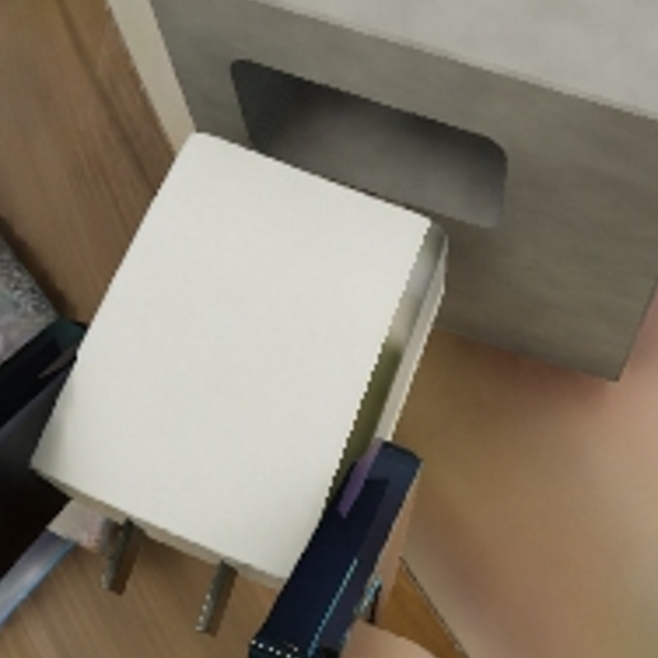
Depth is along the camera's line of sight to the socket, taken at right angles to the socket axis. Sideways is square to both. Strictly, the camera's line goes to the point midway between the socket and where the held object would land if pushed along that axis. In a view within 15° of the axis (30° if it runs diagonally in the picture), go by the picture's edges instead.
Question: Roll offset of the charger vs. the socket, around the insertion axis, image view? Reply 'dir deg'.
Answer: cw 2
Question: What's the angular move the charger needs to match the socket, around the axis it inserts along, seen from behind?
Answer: 2 degrees counterclockwise
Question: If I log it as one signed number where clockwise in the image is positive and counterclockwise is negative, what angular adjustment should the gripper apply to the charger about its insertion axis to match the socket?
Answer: -2°
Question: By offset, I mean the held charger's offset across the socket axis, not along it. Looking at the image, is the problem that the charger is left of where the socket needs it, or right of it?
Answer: It's left of it.
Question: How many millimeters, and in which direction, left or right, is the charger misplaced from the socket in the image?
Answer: 2 mm, left
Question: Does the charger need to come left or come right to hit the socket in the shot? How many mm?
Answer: Right, 2 mm
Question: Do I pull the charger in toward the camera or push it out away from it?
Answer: Pull it in toward the camera, 5 mm.
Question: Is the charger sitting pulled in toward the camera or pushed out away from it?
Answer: Pushed out away from the camera, 5 mm.
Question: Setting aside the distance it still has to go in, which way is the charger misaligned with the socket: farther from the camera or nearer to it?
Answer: Farther
